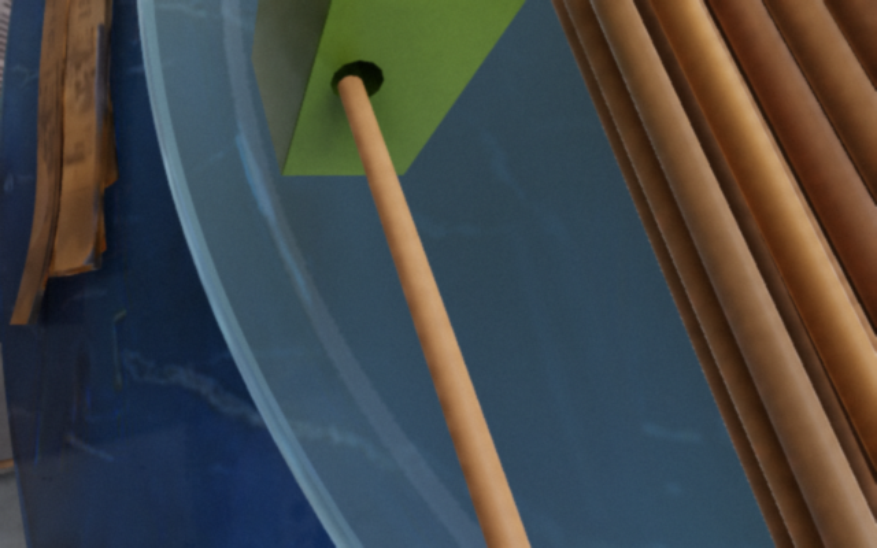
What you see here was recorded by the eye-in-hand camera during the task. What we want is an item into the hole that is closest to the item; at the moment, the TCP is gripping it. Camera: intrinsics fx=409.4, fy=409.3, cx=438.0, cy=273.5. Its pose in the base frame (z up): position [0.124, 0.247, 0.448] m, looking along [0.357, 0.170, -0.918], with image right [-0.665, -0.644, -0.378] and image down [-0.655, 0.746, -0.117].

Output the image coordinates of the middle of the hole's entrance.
(357, 82)
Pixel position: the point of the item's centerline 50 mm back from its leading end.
(429, 316)
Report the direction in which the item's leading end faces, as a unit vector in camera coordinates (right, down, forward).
[-0.33, -0.92, 0.22]
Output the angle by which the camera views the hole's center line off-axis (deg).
49°
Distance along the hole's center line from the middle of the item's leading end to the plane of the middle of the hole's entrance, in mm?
1.9 mm
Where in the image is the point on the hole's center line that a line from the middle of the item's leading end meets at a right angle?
(360, 89)
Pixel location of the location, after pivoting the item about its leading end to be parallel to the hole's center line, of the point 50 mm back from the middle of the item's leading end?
(424, 316)
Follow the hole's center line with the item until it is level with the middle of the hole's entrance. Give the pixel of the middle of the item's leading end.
(346, 74)
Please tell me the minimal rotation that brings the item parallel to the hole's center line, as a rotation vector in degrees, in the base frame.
[1, 2, 0]
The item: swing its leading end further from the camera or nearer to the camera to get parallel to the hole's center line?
further
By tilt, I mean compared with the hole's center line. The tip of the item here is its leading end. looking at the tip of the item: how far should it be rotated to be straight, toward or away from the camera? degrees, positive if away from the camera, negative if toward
+2°
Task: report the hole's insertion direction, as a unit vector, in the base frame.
[0.90, -0.44, 0.00]
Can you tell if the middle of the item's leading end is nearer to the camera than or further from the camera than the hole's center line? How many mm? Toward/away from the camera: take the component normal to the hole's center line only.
nearer, 2.8 mm
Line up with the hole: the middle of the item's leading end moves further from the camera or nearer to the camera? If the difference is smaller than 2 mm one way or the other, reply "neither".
further
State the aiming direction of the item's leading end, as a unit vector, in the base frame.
[0.90, -0.44, 0.03]
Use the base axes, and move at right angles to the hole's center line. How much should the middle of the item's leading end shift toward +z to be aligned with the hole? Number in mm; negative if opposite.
-3.2
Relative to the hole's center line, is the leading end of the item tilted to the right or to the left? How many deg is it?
left, 1°
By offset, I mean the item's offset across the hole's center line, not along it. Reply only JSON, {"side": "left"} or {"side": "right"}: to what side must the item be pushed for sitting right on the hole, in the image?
{"side": "right"}
